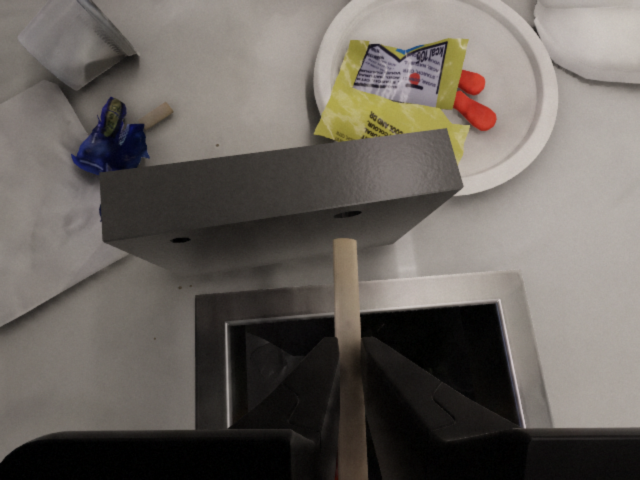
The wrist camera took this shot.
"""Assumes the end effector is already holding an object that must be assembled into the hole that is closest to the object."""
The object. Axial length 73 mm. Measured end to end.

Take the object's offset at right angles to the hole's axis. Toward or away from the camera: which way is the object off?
Toward the camera
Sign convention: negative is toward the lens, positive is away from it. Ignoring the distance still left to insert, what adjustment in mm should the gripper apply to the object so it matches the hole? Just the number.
4
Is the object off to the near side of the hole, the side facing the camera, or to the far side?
near
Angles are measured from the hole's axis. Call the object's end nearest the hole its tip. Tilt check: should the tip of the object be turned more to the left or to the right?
left
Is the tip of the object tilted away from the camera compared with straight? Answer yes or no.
yes
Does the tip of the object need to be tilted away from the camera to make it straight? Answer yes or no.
no
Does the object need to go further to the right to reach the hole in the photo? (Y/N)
Y
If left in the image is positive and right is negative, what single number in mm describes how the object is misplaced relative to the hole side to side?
+3 mm
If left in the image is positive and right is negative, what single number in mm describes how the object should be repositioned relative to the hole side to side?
-3 mm
